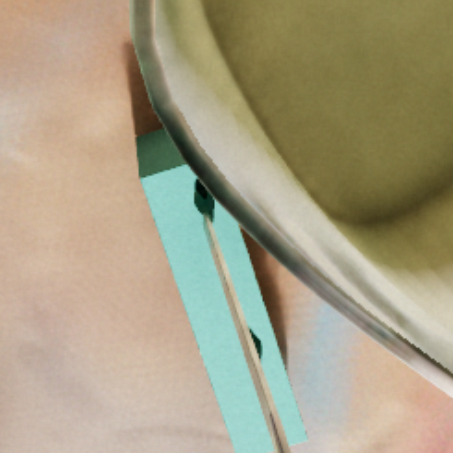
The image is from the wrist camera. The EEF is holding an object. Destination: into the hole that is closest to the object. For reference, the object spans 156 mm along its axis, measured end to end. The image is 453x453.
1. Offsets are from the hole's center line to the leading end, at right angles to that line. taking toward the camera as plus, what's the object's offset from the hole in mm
-4.9 mm
